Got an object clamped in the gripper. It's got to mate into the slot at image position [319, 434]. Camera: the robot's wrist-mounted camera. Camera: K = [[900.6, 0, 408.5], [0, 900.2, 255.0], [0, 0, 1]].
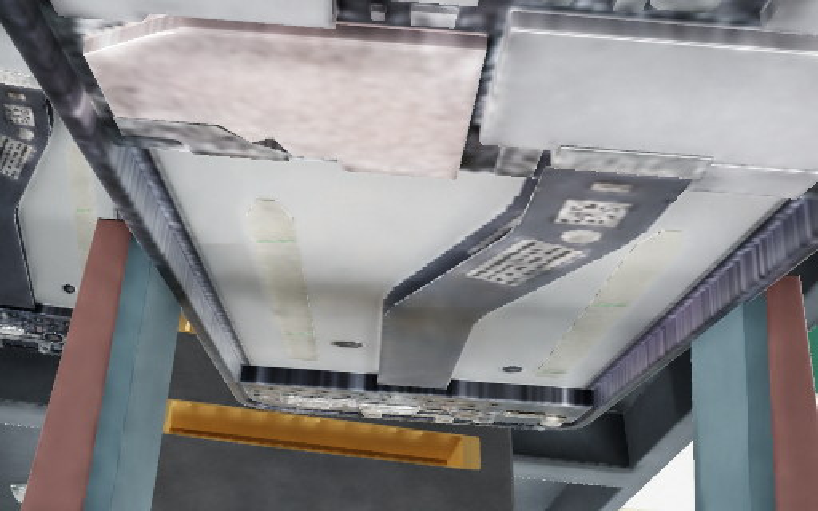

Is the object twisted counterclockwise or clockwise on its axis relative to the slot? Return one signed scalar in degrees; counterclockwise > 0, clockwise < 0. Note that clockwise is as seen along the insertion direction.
0
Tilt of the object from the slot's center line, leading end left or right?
right
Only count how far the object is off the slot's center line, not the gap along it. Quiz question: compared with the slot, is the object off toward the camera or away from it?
Toward it
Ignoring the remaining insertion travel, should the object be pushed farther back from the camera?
Yes.
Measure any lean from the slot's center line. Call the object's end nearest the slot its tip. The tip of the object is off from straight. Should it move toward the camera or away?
toward
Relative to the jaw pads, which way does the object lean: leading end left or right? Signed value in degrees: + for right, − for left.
-1
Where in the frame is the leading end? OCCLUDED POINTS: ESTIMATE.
(411, 405)
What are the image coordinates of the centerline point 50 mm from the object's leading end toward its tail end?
(427, 348)
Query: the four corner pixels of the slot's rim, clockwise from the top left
(171, 400), (462, 436), (462, 467), (164, 432)
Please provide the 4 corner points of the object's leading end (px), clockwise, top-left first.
(267, 378), (557, 399), (557, 432), (263, 411)
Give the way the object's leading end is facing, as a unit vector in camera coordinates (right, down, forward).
[-0.05, 0.35, 0.93]
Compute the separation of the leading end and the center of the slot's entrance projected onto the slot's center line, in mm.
35.9 mm
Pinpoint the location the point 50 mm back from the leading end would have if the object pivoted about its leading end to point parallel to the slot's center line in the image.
(474, 280)
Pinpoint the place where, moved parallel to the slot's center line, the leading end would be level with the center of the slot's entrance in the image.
(379, 469)
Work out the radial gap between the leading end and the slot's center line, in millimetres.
17.9 mm
